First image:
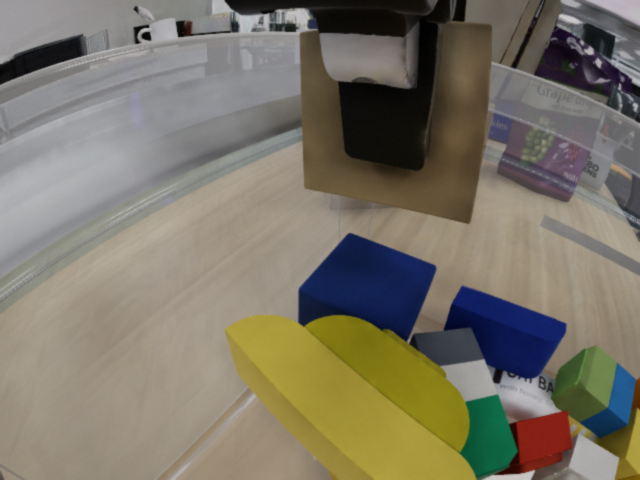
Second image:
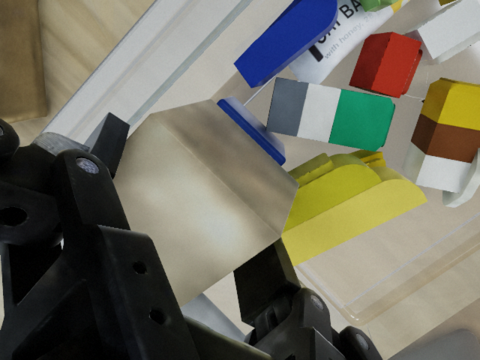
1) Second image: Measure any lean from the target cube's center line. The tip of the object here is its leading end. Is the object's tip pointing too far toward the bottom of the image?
No
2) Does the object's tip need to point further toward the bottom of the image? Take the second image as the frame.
Yes
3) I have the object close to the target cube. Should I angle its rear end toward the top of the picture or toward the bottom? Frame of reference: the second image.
Top
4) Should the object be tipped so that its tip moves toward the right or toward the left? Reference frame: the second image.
Its tip should move toward the left.
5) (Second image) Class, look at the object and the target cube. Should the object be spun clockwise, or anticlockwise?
anticlockwise
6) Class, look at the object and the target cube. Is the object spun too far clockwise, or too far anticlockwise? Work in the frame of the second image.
clockwise
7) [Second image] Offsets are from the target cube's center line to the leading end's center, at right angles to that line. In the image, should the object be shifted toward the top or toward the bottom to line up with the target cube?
Toward the bottom
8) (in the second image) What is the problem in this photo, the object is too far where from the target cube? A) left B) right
B
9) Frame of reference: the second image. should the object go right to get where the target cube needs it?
no
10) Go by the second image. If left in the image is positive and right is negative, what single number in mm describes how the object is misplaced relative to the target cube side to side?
-1.2 mm
